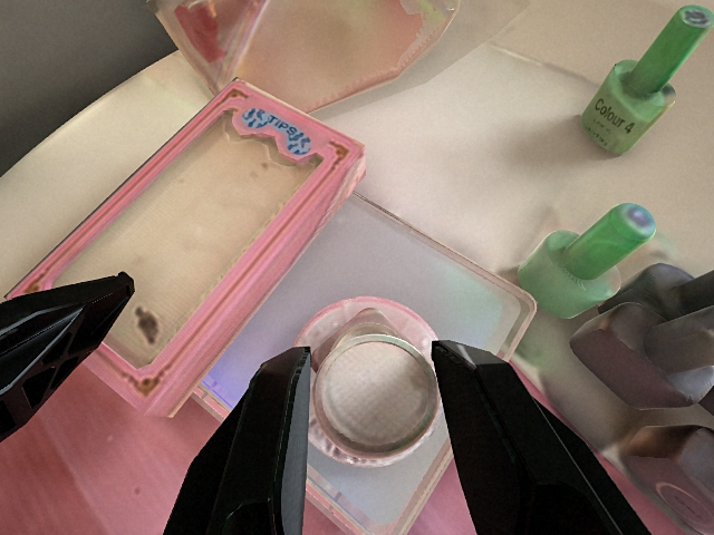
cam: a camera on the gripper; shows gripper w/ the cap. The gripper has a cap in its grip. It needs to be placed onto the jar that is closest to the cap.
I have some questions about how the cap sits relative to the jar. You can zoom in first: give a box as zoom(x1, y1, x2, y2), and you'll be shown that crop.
zoom(220, 260, 490, 530)
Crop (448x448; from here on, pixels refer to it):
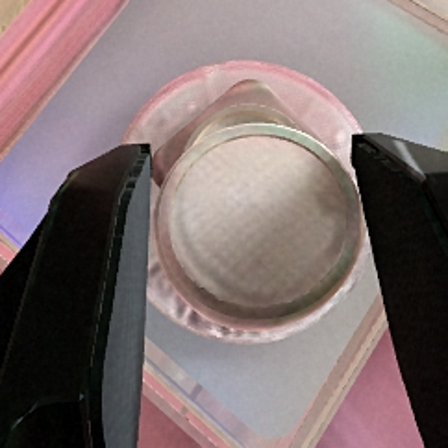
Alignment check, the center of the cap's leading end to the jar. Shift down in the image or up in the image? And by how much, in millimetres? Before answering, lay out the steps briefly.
Lower end at (257, 227), jar at (245, 164)
Gap along the axis ≈ 23.4 mm
Pushed straight on, it lands at (255, 237)
Its miss has a component of 72.5 px down in the image
Scale that way ≈ 5.37 px/mm
Offset = 72.5 / 5.37 = 13.5 mm
Answer: Up, 13.5 mm
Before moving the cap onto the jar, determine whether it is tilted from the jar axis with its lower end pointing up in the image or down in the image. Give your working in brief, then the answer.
Lower end at (257, 227)
10 mm back along its center line: (261, 208)
If it were straight, that would be at (258, 221)
The difference has a component of 13.5 px up in the image
At about 7.3 px/mm, that's 13.5 / 7.3 = 1.8 mm
Its top leans asin(1.8 / 10) = 10° that way, so its lower end points down in the image
Answer: Down
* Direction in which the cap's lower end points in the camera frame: [-0.02, 0.54, 0.84]
